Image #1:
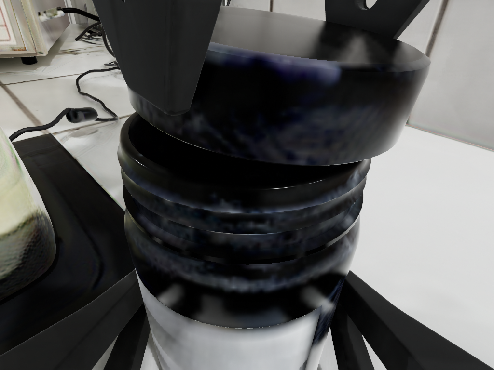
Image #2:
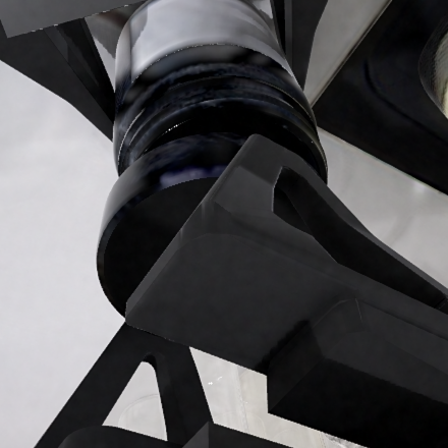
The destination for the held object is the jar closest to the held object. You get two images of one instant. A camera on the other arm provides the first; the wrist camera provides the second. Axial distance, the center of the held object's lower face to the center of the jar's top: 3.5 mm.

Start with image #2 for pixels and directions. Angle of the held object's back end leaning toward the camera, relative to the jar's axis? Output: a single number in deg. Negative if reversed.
0.8
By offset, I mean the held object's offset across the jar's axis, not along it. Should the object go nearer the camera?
Yes
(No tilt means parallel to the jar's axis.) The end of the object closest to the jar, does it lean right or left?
It leans right.
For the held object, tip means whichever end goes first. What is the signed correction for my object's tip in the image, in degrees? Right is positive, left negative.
-5.6°
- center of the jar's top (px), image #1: (245, 121)
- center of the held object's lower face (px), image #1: (265, 99)
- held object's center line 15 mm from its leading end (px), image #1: (276, 34)
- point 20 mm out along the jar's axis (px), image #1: (247, 29)
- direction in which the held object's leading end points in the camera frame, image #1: [-0.12, 0.81, 0.57]
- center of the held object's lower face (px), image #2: (220, 228)
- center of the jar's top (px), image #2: (229, 198)
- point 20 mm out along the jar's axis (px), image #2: (241, 245)
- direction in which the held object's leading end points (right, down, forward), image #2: [-0.09, -0.58, 0.81]
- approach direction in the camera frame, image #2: [-0.19, -0.58, 0.79]
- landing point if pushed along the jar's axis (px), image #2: (218, 221)
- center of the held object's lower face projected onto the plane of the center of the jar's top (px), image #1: (264, 112)
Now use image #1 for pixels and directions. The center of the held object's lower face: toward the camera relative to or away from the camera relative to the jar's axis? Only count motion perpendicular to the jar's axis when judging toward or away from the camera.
away
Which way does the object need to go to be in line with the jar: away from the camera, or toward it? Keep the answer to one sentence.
It needs to go toward the camera.
